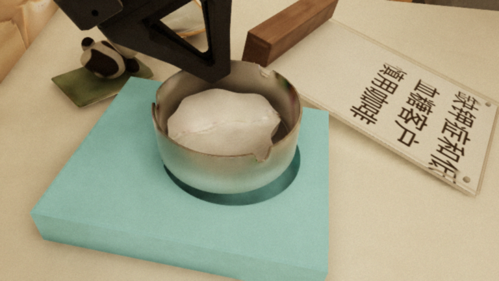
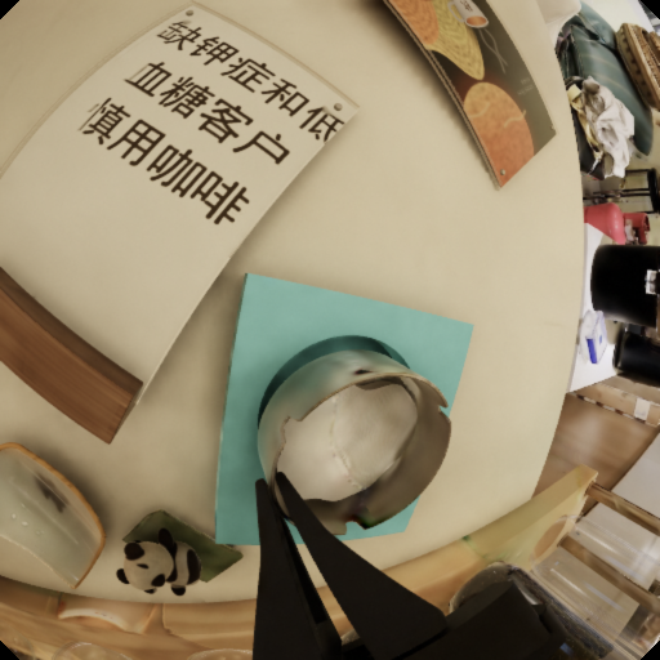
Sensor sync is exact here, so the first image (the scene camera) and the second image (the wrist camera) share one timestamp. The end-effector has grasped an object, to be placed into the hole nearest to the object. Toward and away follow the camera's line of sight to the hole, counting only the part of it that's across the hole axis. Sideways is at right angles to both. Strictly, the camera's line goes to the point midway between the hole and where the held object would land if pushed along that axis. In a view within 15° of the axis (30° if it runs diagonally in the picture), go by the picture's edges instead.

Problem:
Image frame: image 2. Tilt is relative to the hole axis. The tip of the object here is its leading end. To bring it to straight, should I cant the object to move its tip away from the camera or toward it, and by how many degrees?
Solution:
Tip away from the camera, 5°

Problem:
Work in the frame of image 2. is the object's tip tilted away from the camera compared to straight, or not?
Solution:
no

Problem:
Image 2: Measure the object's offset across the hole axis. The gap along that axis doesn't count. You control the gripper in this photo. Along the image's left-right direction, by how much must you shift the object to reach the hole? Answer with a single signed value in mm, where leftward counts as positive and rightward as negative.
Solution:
-4 mm

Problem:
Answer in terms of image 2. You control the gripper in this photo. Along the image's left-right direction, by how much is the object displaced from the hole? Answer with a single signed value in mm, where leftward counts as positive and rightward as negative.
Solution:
+4 mm

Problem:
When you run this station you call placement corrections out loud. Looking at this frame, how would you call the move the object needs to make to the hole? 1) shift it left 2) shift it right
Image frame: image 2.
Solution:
2
